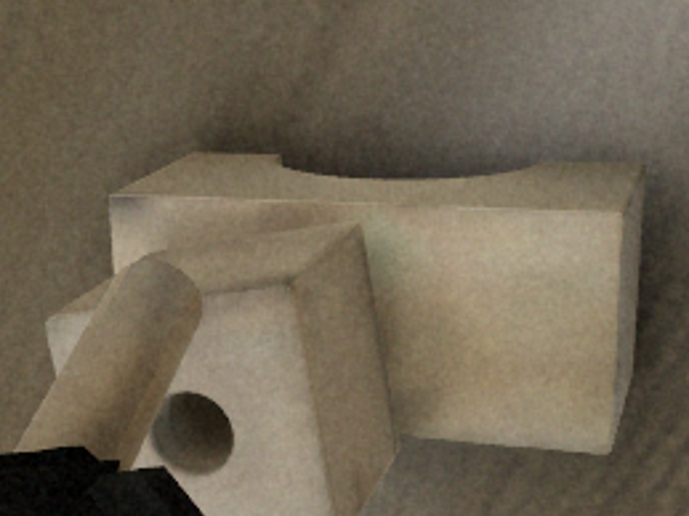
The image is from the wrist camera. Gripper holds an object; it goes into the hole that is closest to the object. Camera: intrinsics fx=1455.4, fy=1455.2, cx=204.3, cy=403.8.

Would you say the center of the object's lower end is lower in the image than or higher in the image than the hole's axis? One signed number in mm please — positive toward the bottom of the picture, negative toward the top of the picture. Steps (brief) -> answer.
Leading end at [157, 299], hole at [190, 435]
Gap along the axis ≈ 10.6 mm
Pushed straight in, it lands at [196, 271]
Its miss has a component of 164.0 px toward the top of the picture
Scale that way ≈ 9.0 px/mm
Offset = 164.0 / 9.0 = 18.2 mm
Final answer: -18.2
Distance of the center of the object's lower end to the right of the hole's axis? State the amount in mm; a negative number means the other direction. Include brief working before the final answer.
Leading end at [157, 299], hole at [190, 435]
Gap along the axis ≈ 10.6 mm
Pushed straight in, it lands at [196, 271]
Its miss has a component of 6.3 px to the right
Scale that way ≈ 8.95 px/mm
Offset = 6.3 / 8.95 = 0.7 mm
Final answer: +0.7
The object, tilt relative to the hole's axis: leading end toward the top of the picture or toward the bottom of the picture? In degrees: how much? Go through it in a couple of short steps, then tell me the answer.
Leading end at [157, 299]
20 mm back along its center line: [93, 422]
If it were straight, that would be at [69, 362]
The difference has a component of 61.4 px toward the bottom of the picture
At about 11.0 px/mm, that's 61.4 / 11.0 = 5.6 mm
Its rear end leans asin(5.6 / 20) = 16° that way, so its leading end points toward the top of the picture
Final answer: Up, 16°
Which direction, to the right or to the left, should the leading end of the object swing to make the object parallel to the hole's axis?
Right
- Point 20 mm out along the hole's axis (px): [116, 508]
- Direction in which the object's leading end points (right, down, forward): [0.25, -0.59, 0.77]
